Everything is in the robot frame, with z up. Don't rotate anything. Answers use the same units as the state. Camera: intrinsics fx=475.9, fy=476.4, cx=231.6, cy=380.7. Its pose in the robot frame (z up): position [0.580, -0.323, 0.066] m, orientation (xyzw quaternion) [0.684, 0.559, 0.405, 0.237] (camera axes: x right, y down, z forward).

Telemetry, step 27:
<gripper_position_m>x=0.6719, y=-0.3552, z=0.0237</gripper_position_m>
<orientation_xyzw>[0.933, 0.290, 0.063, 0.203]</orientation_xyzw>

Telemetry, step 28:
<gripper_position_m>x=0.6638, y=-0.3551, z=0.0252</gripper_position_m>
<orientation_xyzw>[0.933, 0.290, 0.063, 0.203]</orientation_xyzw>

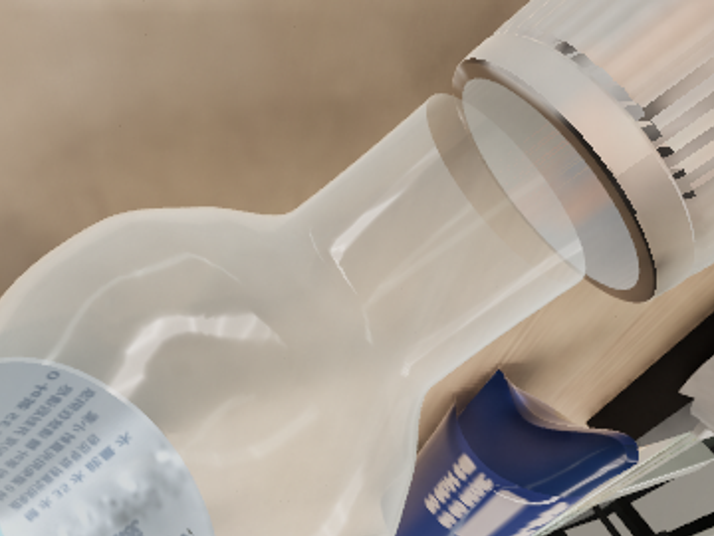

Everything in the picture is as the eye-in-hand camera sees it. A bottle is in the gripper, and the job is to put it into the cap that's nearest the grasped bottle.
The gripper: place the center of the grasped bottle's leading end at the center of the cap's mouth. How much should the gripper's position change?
x=-0.0010, y=0.0034, z=0.0020

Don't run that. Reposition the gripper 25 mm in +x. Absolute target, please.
x=0.6888, y=-0.3551, z=0.0252
